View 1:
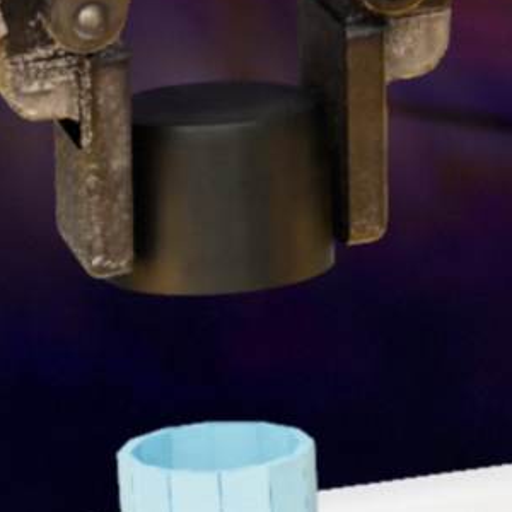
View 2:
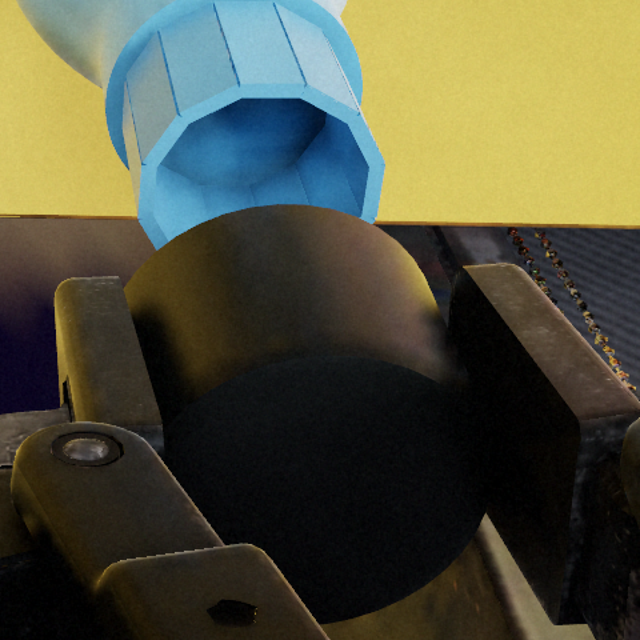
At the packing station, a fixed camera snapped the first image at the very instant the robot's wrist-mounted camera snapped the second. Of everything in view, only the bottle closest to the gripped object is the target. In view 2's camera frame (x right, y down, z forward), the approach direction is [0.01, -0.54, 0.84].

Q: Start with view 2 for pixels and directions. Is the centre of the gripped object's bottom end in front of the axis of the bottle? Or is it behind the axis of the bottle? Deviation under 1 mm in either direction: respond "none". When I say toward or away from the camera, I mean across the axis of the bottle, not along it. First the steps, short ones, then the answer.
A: View 2: leading end at (268, 343), bottle at (260, 192)
View 1: leading end at (219, 267), bottle at (215, 446)
Let g be the gap along the axis, d the offset away from view 2's camera, and s the offset to the right in view 2
s ≈ -4.1 mm
In view 2 it looks 16.8 mm out along the axis: 0.53 g + 0.85 d + 0.02 s = 16.8
In view 1 it looks 28.8 mm out along the axis: 0.96 g + 0.22 d - 0.15 s = 28.8
Solving: g = 28.9 mm, d = 1.8 mm
Final answer: Behind

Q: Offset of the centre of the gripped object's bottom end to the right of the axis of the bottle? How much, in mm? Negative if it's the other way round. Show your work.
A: Leading end at (268, 343), bottle at (260, 192)
Gap along the axis ≈ 28.8 mm
Pushed straight on, it lands at (232, 212)
Its miss has a component of 32.3 px to the left
Scale that way ≈ 7.86 px/mm
Offset = 32.3 / 7.86 = 4.1 mm
Final answer: -4.1

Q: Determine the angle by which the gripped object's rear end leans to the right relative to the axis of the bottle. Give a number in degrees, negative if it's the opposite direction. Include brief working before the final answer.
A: Leading end at (268, 343)
20 mm back along its center line: (301, 457)
If it were straight, that would be at (299, 457)
The difference has a component of 2.2 px to the right
At about 9.82 px/mm, that's 2.2 / 9.82 = 0.2 mm
Its rear end leans asin(0.2 / 20) = 1° that way, so its leading end points to the left
Final answer: 1
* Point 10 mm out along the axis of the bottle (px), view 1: (211, 387)
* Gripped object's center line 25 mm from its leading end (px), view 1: (208, 116)
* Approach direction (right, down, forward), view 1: [0.05, 0.97, 0.24]
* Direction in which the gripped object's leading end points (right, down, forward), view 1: [0.06, 0.97, 0.25]
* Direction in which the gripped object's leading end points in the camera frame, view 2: [0.00, -0.53, 0.85]
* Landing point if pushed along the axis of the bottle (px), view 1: (229, 439)
